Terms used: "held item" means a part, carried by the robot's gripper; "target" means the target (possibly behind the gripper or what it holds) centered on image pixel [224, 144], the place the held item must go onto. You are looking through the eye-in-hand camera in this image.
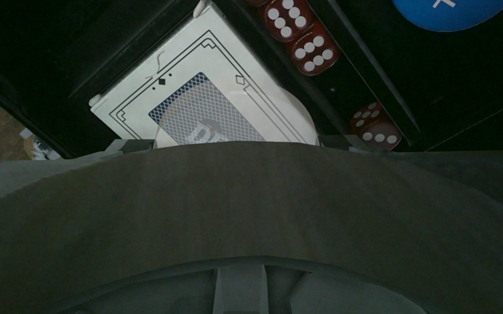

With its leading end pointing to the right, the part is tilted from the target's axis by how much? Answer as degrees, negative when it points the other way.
-7

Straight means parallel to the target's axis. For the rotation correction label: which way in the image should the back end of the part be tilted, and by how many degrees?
Left, 7°
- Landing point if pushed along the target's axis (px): [238, 138]
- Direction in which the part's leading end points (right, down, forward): [-0.04, -0.64, 0.77]
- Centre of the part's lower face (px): [236, 146]

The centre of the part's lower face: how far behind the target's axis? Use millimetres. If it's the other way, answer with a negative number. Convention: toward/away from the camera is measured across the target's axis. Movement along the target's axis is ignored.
-3.8

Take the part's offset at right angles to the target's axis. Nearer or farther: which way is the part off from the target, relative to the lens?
Nearer

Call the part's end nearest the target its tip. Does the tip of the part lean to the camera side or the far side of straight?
It leans to the camera side, by 4°.

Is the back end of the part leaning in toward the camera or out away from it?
away
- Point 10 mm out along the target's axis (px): [221, 158]
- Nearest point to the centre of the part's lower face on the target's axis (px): [223, 152]
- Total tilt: 8°
